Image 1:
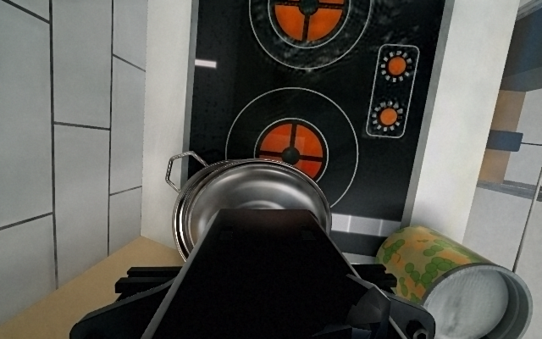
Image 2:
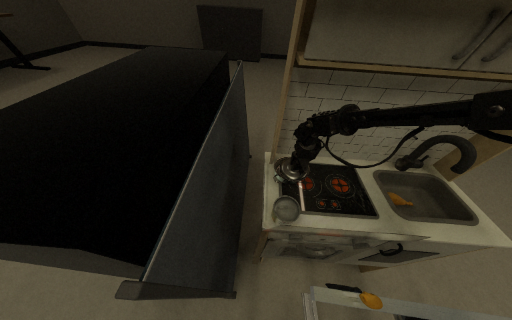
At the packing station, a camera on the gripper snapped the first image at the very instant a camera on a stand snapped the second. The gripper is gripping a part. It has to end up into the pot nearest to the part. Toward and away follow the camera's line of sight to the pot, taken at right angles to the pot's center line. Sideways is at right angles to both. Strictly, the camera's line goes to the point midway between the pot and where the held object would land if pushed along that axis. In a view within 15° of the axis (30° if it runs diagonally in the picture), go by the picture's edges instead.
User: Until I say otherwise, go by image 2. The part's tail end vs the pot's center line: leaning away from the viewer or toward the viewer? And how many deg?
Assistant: 12 degrees toward
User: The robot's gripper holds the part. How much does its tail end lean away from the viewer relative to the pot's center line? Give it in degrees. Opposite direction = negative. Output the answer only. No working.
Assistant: -12
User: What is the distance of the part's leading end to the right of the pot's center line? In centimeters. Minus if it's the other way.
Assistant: 1.53
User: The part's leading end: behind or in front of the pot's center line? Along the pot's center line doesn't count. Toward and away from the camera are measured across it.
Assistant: In front
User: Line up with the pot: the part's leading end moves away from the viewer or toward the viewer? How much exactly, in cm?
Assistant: 1.16 cm away
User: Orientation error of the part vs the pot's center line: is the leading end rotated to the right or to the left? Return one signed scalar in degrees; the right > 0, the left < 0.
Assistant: 8
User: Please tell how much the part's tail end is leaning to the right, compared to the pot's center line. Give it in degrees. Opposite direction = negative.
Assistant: -8
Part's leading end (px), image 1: x=259, y=227
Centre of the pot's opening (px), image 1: x=238, y=229
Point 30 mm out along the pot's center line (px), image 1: x=227, y=250
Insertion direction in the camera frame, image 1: [0.08, -0.12, 0.99]
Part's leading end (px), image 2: x=294, y=168
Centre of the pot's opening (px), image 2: x=289, y=167
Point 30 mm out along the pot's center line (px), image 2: x=291, y=161
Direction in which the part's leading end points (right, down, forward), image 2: [0.16, 0.56, 0.81]
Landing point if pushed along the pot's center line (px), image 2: x=293, y=171
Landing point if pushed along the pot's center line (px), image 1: x=262, y=218
